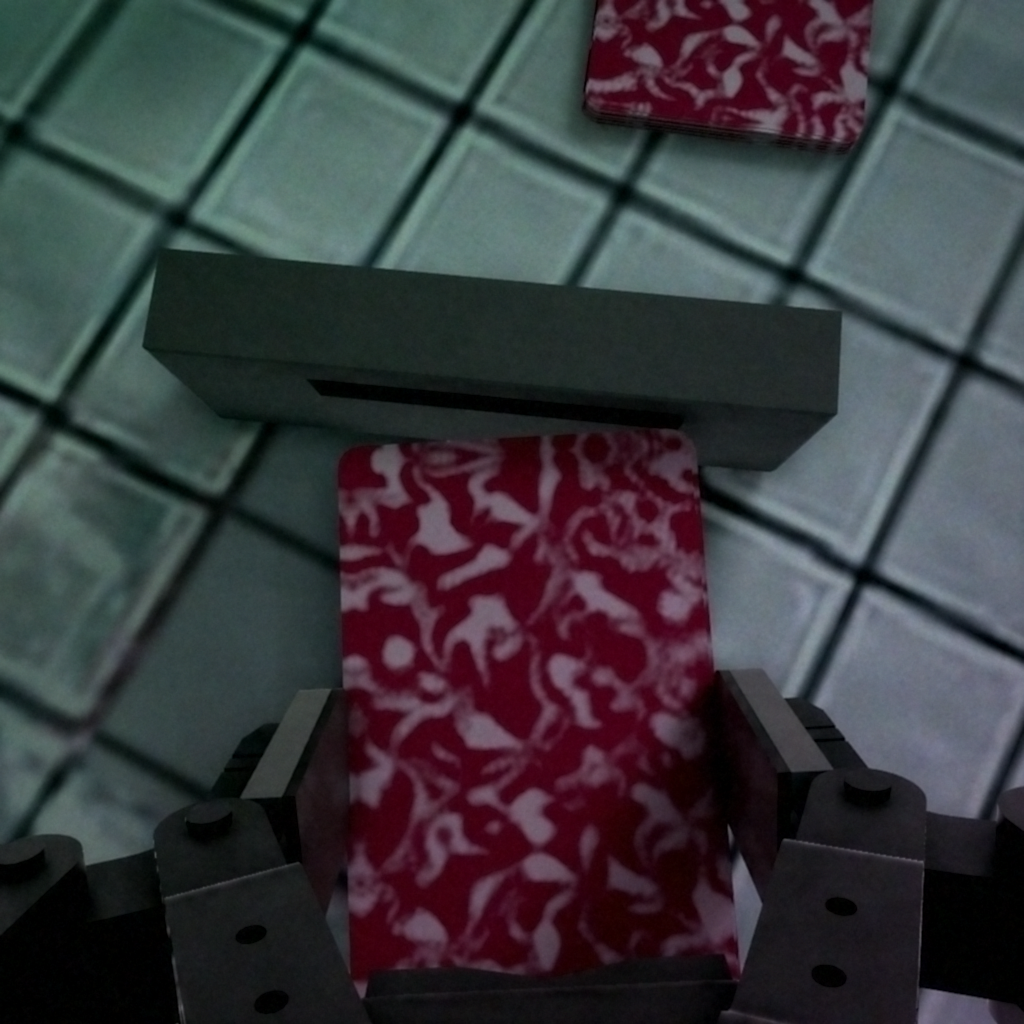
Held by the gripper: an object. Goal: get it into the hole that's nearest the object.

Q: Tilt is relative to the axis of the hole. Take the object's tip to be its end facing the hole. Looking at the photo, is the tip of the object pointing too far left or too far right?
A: It's pointing too far left.
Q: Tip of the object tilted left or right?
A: Left
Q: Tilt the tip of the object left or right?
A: Right
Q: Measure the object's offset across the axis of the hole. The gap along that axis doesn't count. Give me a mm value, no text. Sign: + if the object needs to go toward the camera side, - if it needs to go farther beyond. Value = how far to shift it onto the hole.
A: -1.9
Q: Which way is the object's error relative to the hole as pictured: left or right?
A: Right
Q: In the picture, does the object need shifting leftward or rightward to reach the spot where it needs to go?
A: It needs shifting leftward.
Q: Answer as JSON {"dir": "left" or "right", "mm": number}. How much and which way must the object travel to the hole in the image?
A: {"dir": "left", "mm": 4.0}
